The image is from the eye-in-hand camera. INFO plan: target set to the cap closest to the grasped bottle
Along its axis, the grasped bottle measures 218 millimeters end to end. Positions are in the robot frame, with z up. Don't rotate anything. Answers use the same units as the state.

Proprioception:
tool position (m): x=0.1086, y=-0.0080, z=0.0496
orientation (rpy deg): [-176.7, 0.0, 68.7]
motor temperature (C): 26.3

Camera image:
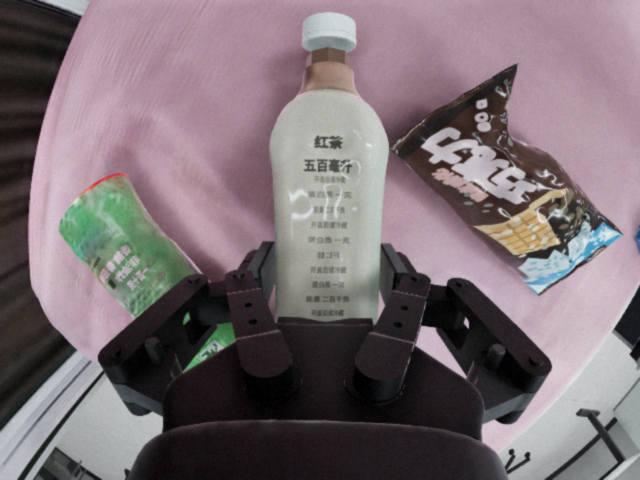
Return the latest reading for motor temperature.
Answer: 26.3 C
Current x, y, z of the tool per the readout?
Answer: x=0.1086, y=-0.0080, z=0.0496
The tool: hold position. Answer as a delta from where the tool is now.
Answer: x=0.0000, y=0.0000, z=0.0000
